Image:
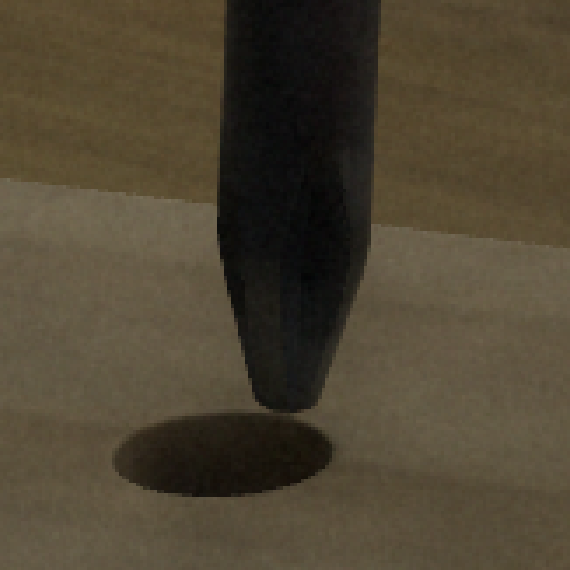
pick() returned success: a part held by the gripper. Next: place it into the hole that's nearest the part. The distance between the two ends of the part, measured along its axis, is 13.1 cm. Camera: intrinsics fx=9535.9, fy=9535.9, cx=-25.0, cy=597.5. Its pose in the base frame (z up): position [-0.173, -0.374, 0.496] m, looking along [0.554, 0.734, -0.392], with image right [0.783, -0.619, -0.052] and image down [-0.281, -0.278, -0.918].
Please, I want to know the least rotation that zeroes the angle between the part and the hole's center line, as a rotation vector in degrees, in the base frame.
[-1, -5, 0]
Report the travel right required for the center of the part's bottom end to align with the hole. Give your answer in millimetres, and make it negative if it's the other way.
-4.4
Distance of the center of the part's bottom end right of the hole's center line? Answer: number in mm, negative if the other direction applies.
4.4
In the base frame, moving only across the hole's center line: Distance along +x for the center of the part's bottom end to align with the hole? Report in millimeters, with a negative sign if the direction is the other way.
-4.7
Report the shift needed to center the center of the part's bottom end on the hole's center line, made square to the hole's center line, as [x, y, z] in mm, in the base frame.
[-4.7, 1.2, 0.0]
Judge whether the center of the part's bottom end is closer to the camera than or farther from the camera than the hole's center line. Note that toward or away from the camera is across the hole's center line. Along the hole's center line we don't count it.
farther
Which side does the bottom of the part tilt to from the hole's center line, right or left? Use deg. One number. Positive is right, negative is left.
-5
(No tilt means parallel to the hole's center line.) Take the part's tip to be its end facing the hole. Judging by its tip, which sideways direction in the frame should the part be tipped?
Right
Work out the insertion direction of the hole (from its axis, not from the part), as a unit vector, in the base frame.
[0.00, 0.00, -1.00]
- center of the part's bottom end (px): (286, 405)
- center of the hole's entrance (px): (222, 452)
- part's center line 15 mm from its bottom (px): (295, 194)
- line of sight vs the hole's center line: 68 degrees
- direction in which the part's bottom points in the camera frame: [-0.03, 0.93, 0.36]
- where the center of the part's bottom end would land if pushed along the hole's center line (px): (287, 438)
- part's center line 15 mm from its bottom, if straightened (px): (277, 197)
